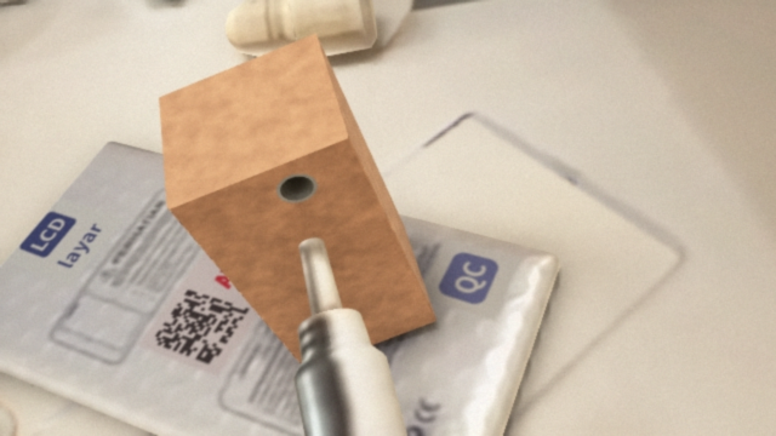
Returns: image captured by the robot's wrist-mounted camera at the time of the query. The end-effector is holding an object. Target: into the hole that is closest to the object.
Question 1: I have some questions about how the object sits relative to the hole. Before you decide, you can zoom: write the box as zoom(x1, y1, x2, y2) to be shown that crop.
zoom(140, 140, 410, 410)
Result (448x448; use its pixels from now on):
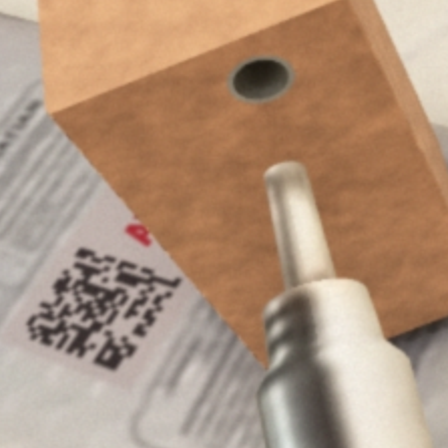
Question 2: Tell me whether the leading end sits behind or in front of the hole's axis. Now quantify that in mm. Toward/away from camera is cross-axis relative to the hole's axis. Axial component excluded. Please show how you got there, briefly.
Leading end at [284, 172], hole at [261, 79]
Gap along the axis ≈ 11.4 mm
Pushed straight in, it lands at [268, 103]
Its miss has a component of 24.8 px away from the viewer
Scale that way ≈ 5.59 px/mm
Offset = 24.8 / 5.59 = 4.4 mm
=> behind, 4.4 mm
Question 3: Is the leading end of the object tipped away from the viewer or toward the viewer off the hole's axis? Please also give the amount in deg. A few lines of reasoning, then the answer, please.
If it were straight, the object would be seen about 51° from end-on
It's seen about 61° from end-on
Its tail end leans 61 - 51 = 10° away from the viewer, so its leading end points toward the viewer
=> toward, 10°
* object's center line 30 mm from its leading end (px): [340, 413]
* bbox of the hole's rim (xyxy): [232, 59, 288, 99]
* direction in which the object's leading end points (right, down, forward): [-0.25, -0.84, 0.49]
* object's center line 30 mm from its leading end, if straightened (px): [336, 392]
